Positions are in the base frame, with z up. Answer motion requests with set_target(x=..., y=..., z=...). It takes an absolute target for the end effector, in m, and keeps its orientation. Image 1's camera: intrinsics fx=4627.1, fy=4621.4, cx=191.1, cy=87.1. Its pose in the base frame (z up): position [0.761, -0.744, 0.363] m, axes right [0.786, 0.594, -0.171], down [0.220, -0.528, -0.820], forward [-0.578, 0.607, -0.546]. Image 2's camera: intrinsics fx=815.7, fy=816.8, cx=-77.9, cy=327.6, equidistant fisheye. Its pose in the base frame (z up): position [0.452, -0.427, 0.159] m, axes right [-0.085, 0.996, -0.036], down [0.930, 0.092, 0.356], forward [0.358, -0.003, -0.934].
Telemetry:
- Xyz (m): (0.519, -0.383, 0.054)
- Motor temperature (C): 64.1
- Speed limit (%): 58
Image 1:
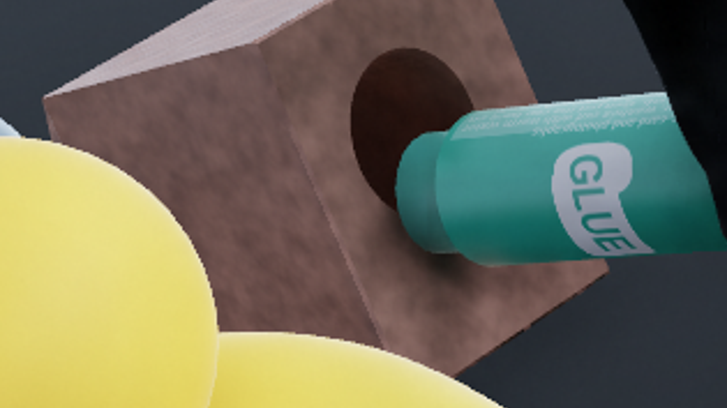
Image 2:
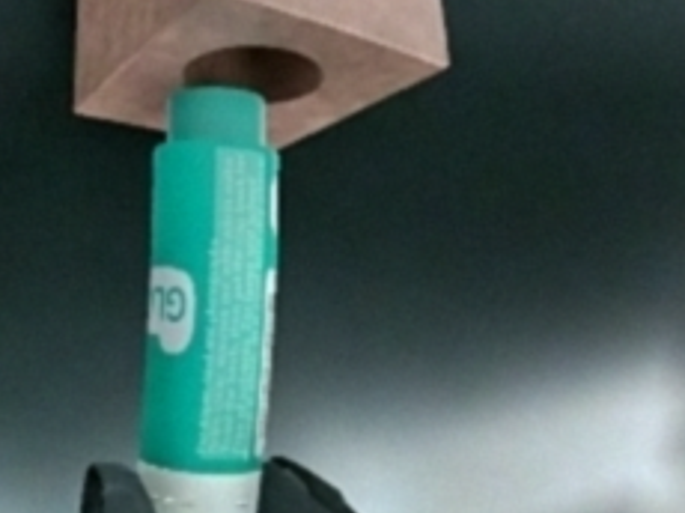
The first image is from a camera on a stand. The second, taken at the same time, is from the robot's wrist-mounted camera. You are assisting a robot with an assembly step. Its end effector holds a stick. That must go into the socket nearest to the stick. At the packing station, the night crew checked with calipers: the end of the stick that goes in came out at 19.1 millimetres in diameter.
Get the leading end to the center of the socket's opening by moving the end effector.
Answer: set_target(x=0.514, y=-0.379, z=0.059)
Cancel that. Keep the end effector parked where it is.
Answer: set_target(x=0.519, y=-0.383, z=0.054)
